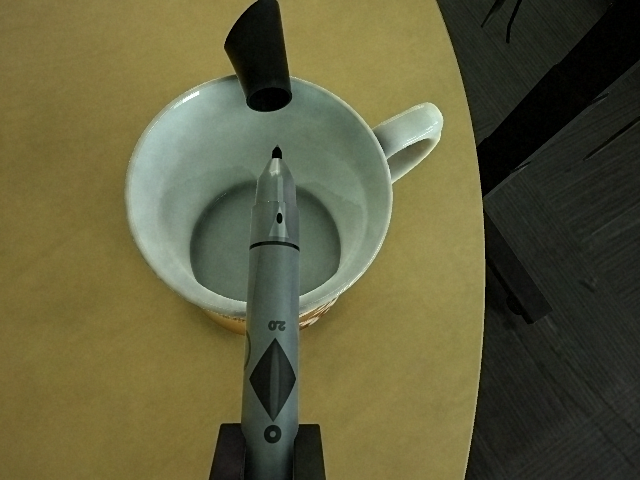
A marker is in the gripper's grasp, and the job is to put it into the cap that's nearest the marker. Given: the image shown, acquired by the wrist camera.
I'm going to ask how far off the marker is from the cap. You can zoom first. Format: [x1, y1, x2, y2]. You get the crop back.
[230, 30, 420, 220]
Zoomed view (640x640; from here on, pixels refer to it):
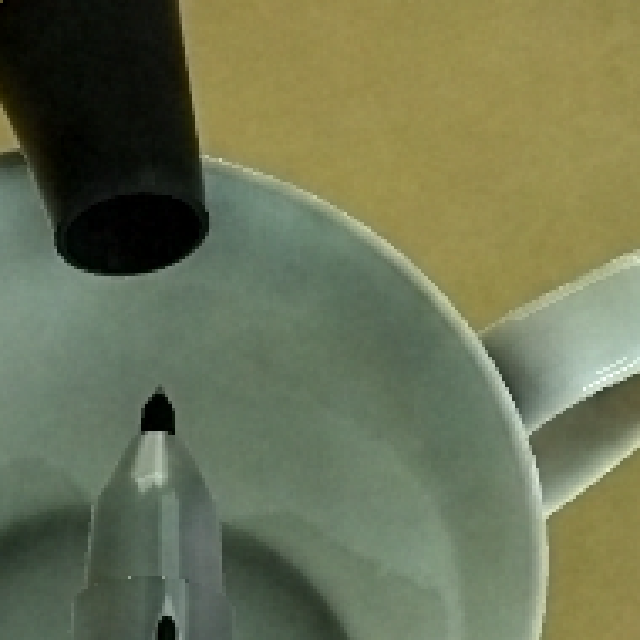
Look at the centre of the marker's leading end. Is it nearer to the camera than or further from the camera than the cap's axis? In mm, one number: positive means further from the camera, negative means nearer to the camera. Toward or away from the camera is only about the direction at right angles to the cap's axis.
-2.7
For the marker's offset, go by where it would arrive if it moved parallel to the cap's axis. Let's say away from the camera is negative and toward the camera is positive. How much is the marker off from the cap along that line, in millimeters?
+2.7 mm
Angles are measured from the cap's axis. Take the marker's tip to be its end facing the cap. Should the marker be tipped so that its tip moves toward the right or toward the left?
Its tip should move toward the left.
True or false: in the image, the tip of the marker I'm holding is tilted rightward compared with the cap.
True
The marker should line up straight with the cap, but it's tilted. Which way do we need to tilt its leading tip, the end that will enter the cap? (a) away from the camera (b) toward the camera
b
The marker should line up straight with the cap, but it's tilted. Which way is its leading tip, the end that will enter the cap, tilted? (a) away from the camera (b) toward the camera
a
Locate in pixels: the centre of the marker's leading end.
[159, 384]
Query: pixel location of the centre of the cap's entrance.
[133, 234]
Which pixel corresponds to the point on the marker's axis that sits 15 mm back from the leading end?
[155, 522]
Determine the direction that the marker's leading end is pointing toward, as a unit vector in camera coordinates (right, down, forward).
[-0.01, -0.94, 0.33]
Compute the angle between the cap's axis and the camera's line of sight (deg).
57
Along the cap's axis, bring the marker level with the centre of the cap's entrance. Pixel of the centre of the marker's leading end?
[132, 218]
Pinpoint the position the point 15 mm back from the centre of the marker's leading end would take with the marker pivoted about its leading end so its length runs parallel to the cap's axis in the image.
[183, 525]
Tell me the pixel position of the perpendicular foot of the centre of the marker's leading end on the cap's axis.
[160, 397]
